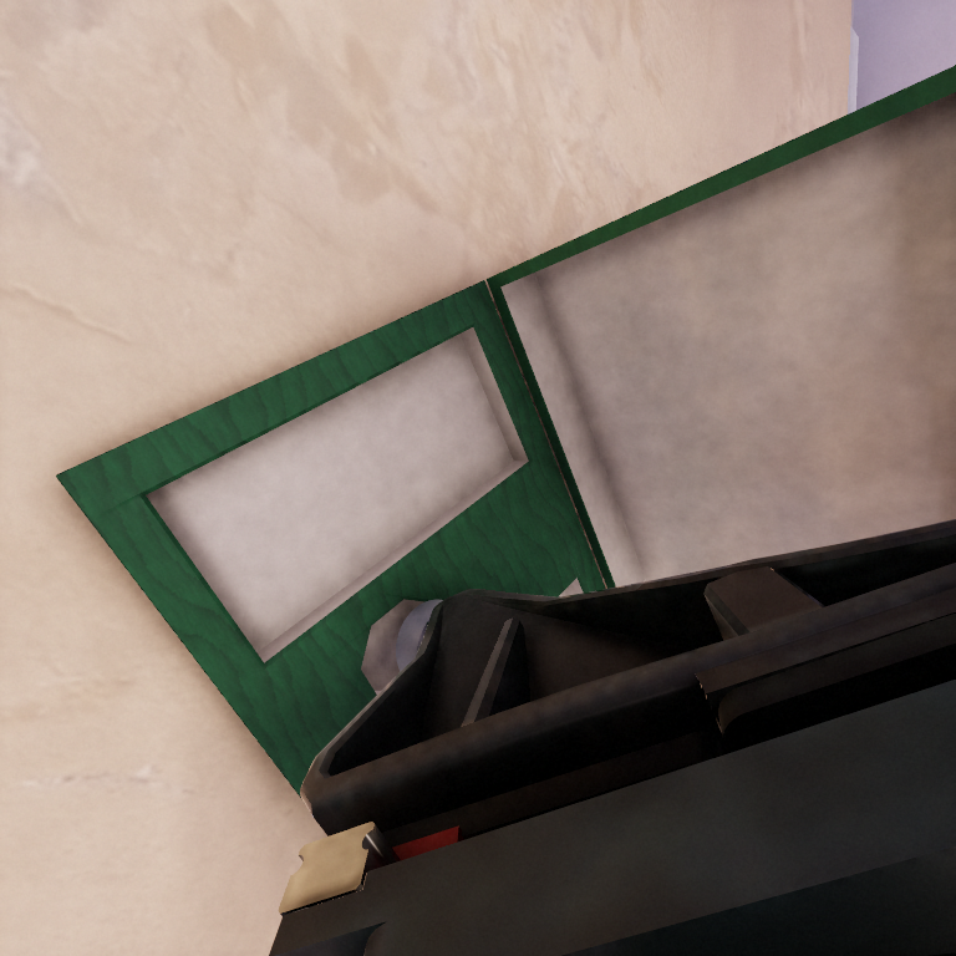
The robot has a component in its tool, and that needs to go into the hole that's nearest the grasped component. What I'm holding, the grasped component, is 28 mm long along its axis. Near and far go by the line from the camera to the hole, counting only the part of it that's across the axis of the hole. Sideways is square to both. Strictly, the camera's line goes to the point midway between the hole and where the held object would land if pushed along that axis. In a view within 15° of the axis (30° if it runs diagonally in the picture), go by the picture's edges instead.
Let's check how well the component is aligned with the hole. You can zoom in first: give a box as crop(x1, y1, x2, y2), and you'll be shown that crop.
crop(330, 540, 540, 750)
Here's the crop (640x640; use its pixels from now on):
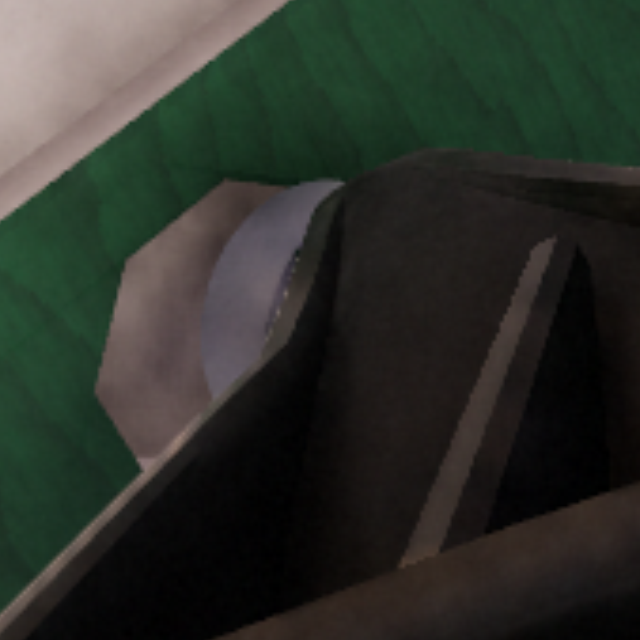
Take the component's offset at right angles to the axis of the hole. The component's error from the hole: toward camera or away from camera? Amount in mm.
Away from camera, 3.7 mm.
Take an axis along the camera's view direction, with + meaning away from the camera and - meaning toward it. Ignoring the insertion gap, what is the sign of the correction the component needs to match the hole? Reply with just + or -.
-
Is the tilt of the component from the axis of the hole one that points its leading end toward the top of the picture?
no
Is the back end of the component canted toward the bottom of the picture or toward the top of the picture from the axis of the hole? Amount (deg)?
up, 6.7 degrees
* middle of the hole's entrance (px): (248, 337)
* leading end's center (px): (310, 314)
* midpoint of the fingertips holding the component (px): (552, 260)
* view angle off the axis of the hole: 35.4 degrees
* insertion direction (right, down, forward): [-0.60, -0.03, 0.80]
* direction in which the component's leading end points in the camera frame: [-0.64, 0.08, 0.77]
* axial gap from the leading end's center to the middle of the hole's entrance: 0.0022 m
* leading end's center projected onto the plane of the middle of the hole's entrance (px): (298, 308)
